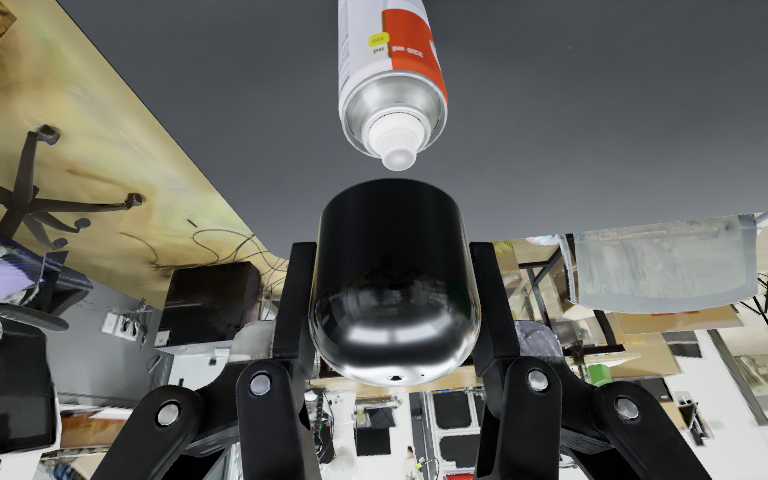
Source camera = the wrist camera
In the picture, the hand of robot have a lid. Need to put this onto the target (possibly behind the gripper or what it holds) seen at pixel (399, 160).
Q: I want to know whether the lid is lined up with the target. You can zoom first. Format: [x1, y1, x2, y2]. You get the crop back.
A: [200, 40, 550, 390]
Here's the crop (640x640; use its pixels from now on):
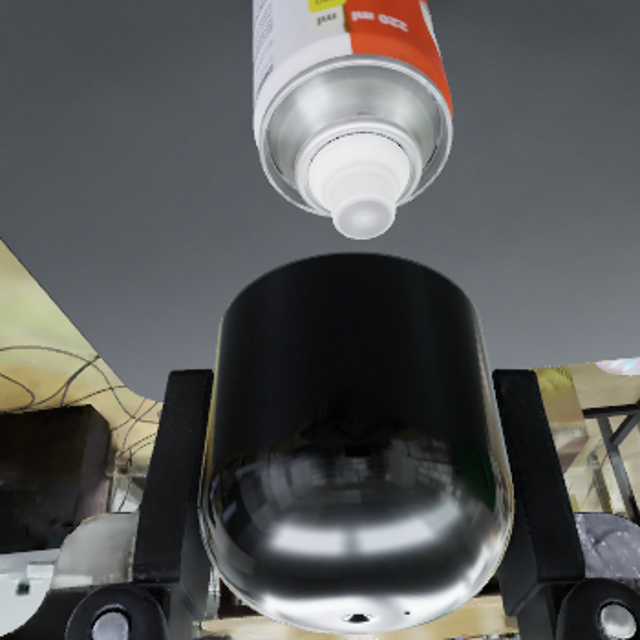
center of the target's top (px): x=364, y=219
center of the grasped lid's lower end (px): x=350, y=348
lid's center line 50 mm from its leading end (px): x=358, y=601
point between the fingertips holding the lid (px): x=350, y=384
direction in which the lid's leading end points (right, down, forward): [-0.01, -0.80, 0.60]
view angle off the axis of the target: 46.9°
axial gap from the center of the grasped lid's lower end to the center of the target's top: 38.0 mm
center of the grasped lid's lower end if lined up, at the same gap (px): x=381, y=355
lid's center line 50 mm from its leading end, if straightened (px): x=374, y=609
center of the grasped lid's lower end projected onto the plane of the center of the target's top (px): x=336, y=211
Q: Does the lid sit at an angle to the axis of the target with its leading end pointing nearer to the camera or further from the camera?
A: further
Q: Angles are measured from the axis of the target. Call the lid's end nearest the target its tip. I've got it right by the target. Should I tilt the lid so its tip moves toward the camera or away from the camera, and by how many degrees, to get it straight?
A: Tip toward the camera, 7.4°
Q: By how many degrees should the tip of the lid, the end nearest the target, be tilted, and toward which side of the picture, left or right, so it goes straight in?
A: 2.6° to the left
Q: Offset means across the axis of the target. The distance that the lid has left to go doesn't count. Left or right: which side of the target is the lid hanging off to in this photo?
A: left
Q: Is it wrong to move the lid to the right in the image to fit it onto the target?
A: No
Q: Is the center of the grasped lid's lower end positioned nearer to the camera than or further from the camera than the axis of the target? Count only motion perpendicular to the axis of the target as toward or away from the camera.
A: nearer
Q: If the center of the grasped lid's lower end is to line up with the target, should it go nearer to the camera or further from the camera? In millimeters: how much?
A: further, 4.0 mm
